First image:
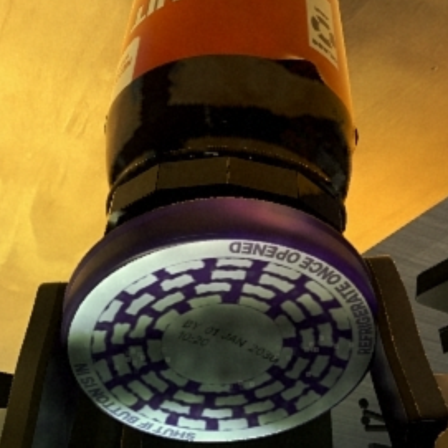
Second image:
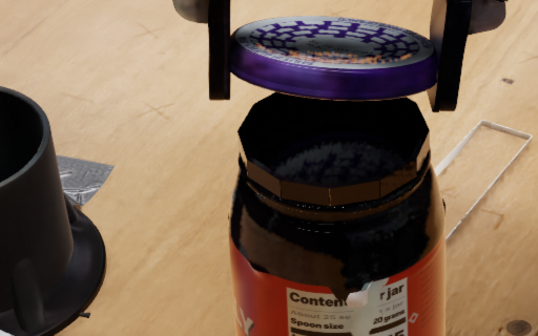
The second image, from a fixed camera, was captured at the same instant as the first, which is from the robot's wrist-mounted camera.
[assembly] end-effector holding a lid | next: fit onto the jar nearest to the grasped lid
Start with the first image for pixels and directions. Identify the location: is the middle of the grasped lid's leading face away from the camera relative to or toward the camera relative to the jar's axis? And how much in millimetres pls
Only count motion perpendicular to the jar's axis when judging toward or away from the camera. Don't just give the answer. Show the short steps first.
The first image: leading end at [220, 317], jar at [223, 254]
The second image: leading end at [332, 69], jar at [333, 130]
Let g be the gap along the axis, d the offset away from the first image's camera, and s the offset to the right in the first image
s ≈ 0.0 mm
In the first image it looks 13.3 mm out along the axis: 0.88 g + 0.47 d = 13.3
In the second image it looks 19.0 mm out along the axis: 0.82 g - 0.58 d - 0.03 s = 19.0
Solving: g = 18.6 mm, d = -6.5 mm
=> 6.5 mm toward
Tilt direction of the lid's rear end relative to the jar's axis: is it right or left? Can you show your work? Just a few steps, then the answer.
Leading end at [220, 317]
10 mm back along its center line: [222, 357]
If it were straight, that would be at [217, 364]
The difference has a component of 4.5 px right
At about 4.91 px/mm, that's 4.5 / 4.91 = 0.9 mm
Its rear end leans asin(0.9 / 10) = 5° that way, so its leading end points left
=> right
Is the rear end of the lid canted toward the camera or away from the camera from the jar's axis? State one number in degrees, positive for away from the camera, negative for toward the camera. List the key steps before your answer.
If it were straight, the lid would be seen about 68° from end-on
It's seen about 50° from end-on
Its rear end leans 68 - 50 = 18° toward the camera, so its leading end points away from the camera
=> -18
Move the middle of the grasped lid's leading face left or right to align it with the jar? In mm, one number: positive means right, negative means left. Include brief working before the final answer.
Leading end at [220, 317], jar at [223, 254]
Gap along the axis ≈ 18.6 mm
Pushed straight on, it lands at [224, 240]
Its miss has a component of 0.1 px right
Scale that way ≈ 4.12 px/mm
Offset = 0.1 / 4.12 = 0.0 mm
=> 0.0
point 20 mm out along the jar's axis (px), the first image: [219, 335]
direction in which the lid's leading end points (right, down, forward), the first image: [-0.03, -0.51, 0.86]
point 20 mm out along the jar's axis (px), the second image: [331, 77]
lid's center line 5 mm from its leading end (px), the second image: [333, 54]
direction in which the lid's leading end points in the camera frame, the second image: [-0.06, 0.94, 0.33]
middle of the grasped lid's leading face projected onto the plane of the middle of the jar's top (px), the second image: [334, 118]
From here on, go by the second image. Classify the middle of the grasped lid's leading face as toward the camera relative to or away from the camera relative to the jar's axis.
away
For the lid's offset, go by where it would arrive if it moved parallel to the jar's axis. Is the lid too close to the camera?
No.
